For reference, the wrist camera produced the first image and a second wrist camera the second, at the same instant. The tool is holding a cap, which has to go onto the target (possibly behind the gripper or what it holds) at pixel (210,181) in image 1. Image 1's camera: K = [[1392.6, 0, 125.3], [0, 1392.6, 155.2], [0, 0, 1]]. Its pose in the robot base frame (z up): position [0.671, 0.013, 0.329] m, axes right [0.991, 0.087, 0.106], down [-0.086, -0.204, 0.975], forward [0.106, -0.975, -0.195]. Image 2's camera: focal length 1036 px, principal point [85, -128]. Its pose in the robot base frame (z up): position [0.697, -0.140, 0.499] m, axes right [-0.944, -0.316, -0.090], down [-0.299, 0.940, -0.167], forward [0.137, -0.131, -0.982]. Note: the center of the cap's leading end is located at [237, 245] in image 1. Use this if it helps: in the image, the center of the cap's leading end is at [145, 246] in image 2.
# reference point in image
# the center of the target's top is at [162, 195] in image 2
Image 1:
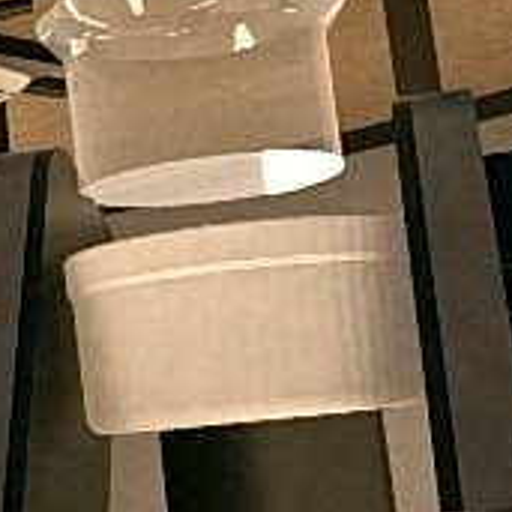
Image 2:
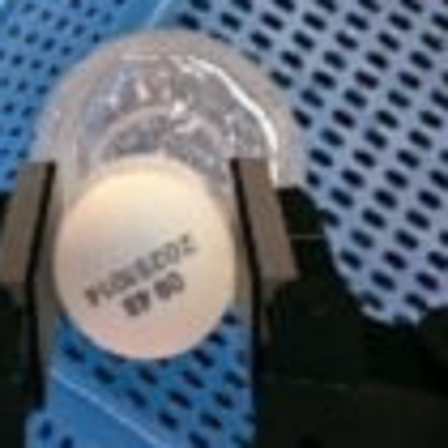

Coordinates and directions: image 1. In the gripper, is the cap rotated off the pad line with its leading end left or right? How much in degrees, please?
0°

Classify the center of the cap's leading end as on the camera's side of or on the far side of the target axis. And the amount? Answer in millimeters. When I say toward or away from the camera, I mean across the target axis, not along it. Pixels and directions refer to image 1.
Camera's side, 7.8 mm

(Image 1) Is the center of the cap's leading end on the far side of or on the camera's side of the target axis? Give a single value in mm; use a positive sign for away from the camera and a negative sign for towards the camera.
-7.8

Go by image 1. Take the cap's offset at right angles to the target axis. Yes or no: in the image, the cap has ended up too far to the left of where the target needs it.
No

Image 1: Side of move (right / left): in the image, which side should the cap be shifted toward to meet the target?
Left

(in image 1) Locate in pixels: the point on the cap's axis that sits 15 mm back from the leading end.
[257, 419]

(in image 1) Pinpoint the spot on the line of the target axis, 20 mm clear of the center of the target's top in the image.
[236, 396]

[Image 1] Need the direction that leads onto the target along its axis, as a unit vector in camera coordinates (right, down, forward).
[-0.11, -0.98, 0.19]

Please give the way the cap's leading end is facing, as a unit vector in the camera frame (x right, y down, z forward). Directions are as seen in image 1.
[-0.10, -0.98, 0.19]

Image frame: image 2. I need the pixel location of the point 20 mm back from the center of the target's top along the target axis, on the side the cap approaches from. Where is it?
[160, 212]

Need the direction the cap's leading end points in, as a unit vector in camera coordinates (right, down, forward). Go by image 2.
[0.08, 0.17, 0.98]

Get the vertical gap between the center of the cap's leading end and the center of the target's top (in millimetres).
7.3 mm

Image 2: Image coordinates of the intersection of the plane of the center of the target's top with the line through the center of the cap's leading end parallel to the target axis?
[147, 238]

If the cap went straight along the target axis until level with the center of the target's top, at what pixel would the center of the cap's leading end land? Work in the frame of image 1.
[227, 164]

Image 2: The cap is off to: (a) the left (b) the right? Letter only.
a
